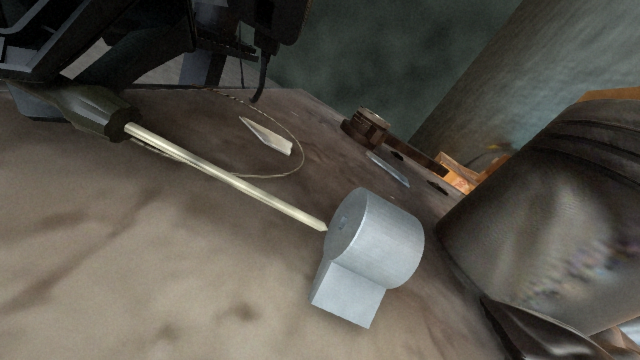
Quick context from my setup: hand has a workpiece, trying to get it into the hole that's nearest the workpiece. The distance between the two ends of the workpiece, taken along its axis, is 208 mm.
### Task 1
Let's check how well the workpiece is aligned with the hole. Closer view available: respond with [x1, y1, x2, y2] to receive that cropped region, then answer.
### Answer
[270, 180, 370, 280]
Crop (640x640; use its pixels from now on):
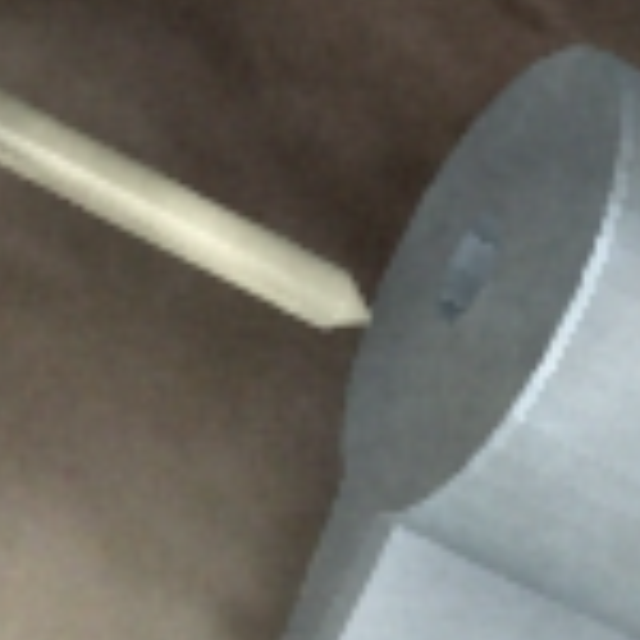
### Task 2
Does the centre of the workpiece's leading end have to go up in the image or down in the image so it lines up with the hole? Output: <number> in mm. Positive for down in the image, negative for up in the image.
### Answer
-5.6
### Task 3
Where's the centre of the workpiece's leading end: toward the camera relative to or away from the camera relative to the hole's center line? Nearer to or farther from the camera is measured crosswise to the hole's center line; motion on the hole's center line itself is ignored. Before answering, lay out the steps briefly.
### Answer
Leading end at (374, 321), hole at (469, 267)
Gap along the axis ≈ 2.8 mm
Pushed straight in, it lands at (412, 340)
Its miss has a component of 19.4 px away from the camera
Scale that way ≈ 5.52 px/mm
Offset = 19.4 / 5.52 = 3.5 mm
=> Away
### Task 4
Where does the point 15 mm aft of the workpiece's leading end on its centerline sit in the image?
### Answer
(164, 212)
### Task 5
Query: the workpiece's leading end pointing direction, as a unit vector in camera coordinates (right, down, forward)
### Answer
[0.86, 0.48, 0.17]
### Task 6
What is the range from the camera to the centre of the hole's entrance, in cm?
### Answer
8.2 cm
